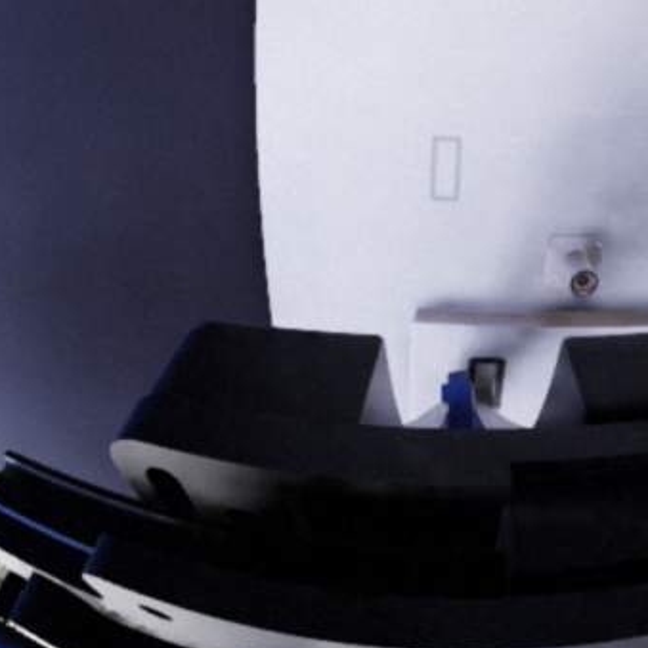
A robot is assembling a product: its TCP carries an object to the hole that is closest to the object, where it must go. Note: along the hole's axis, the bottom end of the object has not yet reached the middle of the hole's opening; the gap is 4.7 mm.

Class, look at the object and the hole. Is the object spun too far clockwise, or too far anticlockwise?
anticlockwise

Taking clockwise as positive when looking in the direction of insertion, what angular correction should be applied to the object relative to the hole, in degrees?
12.2°

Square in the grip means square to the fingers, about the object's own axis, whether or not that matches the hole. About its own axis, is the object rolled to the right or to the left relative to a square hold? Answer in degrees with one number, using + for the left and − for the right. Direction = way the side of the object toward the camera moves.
9.6

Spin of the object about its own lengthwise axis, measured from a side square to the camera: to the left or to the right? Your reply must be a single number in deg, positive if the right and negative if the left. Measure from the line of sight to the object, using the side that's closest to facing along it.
-9.8

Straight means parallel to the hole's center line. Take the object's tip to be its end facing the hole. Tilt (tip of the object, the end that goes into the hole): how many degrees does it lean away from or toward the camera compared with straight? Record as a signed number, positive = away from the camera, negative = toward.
7.9°
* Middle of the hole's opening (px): [484, 386]
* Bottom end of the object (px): [462, 394]
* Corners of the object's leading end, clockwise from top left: [448, 372], [467, 369], [475, 414], [456, 416]
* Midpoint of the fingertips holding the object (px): [459, 413]
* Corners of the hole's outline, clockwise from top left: [475, 363], [498, 364], [493, 407], [471, 406]
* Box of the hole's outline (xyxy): [471, 363, 498, 407]
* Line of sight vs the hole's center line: 39.5°
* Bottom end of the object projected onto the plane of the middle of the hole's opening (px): [462, 385]
